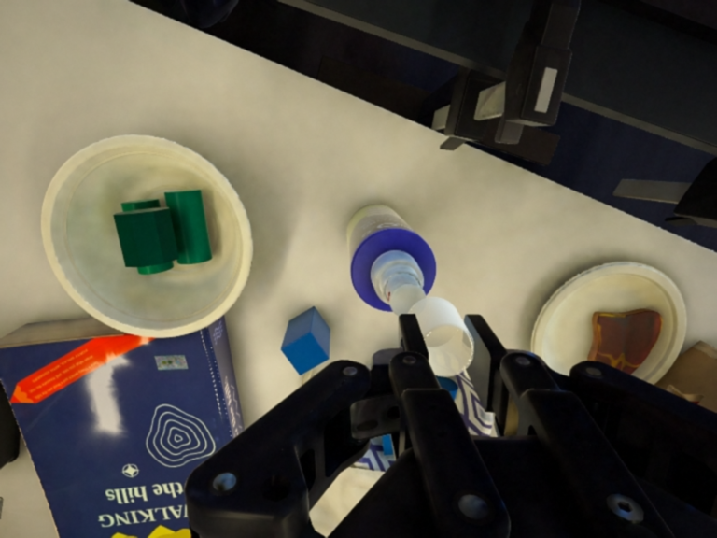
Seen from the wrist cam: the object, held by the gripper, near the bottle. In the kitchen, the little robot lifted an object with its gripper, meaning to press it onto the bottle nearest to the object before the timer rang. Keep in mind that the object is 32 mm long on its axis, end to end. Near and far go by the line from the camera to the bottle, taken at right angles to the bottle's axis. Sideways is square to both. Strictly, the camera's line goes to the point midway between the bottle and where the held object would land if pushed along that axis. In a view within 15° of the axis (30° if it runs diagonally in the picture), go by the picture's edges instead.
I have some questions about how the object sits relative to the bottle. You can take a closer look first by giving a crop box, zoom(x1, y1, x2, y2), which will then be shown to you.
zoom(360, 250, 500, 390)
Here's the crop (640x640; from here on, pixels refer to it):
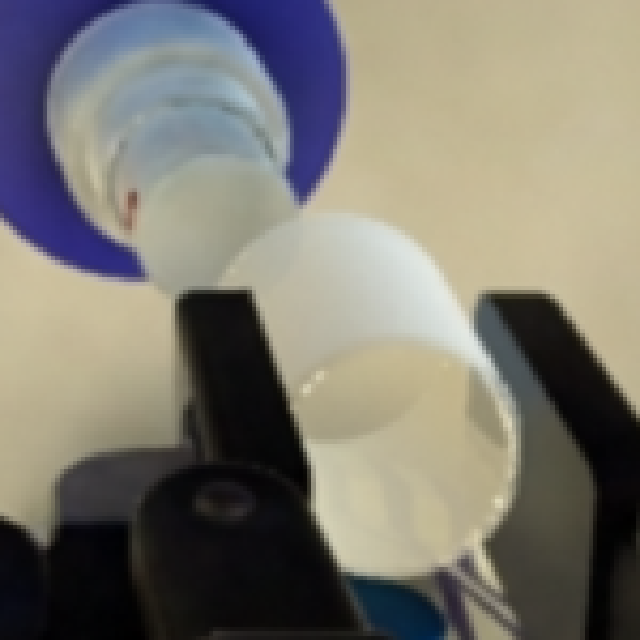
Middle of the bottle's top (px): (219,234)
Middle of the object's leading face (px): (330,333)
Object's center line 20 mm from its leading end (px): (368,408)
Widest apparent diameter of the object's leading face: 250 px
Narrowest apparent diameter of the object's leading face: 233 px
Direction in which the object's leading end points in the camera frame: [0.01, -0.20, 0.98]
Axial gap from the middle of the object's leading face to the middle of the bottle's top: 8.6 mm
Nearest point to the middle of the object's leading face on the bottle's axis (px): (233,264)
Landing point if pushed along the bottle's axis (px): (312,300)

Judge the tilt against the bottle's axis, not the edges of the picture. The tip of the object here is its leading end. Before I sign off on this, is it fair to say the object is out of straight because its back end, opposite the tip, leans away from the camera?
No

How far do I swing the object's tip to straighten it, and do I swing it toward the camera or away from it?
5°, toward the camera

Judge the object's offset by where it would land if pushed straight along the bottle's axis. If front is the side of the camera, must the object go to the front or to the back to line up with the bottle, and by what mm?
To the front, 11.1 mm.
